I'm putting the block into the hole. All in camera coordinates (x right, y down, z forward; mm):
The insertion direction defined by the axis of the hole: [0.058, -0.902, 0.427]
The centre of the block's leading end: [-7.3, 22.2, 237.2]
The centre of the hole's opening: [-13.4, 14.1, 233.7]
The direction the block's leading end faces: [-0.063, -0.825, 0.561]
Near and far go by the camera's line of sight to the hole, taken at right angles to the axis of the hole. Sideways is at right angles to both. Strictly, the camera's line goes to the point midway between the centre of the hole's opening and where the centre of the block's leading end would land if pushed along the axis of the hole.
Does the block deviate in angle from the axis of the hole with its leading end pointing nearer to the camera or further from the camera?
Further
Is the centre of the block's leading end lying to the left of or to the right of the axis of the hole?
Right
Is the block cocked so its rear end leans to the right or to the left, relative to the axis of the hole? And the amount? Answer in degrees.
Right, 6°
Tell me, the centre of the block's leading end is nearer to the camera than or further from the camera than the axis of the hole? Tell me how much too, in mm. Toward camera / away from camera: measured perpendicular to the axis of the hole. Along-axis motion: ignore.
Further, 6.2 mm
